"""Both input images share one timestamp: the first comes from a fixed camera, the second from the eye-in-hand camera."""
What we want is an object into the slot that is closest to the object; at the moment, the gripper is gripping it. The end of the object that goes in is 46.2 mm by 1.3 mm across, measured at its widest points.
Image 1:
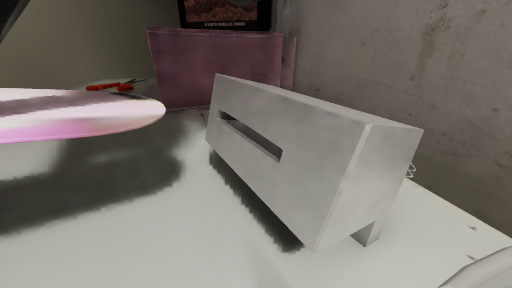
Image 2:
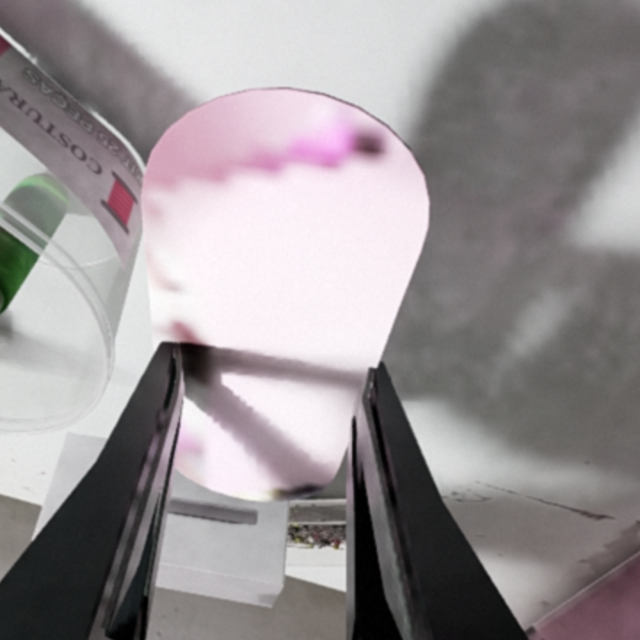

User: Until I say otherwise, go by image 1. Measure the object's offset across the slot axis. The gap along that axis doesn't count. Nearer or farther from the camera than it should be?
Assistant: farther

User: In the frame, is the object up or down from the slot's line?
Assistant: It's up from the line in the frame.

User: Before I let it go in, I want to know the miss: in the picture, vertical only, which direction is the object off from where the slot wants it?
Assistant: Up

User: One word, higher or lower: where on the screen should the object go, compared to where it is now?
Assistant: lower

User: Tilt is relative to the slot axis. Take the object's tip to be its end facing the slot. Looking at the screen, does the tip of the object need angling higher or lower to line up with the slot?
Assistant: Lower

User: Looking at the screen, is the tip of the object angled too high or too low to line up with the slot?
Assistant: Too high

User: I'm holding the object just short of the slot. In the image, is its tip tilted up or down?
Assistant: Up
